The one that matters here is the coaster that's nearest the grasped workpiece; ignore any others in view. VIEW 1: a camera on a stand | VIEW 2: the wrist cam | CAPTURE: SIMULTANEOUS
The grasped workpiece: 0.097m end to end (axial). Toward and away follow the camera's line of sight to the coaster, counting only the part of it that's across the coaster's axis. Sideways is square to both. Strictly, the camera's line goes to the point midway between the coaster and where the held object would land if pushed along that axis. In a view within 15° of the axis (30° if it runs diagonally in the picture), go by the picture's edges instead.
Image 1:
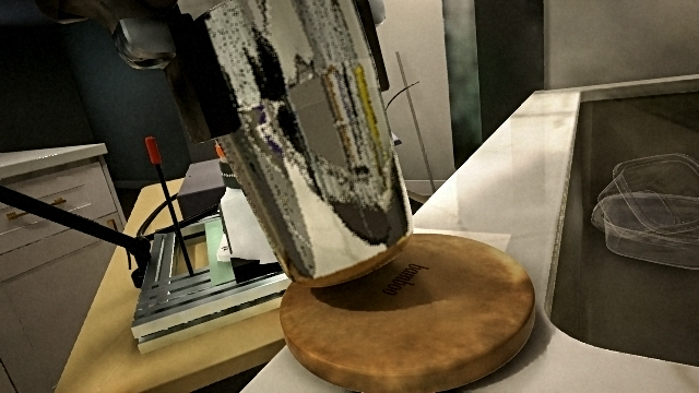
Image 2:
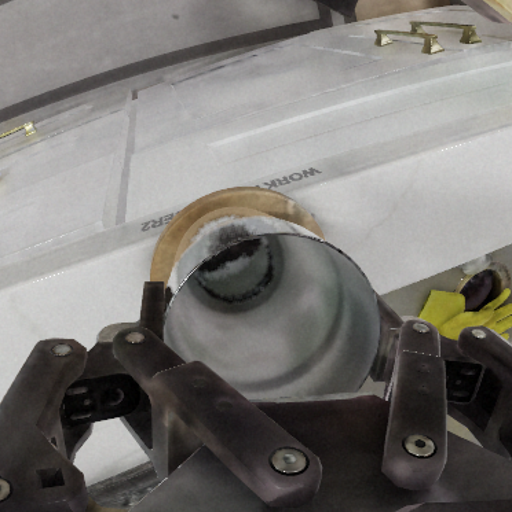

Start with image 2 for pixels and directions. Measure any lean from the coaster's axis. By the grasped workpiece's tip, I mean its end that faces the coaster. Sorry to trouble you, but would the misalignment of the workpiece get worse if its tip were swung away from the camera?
Yes
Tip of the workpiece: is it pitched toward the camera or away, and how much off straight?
Away, 15°
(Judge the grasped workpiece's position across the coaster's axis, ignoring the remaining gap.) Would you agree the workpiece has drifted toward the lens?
Yes
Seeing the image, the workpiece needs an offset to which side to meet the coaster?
The right
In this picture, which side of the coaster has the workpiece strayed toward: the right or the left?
It has strayed toward the left.
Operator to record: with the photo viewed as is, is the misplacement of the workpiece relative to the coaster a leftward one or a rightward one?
Leftward
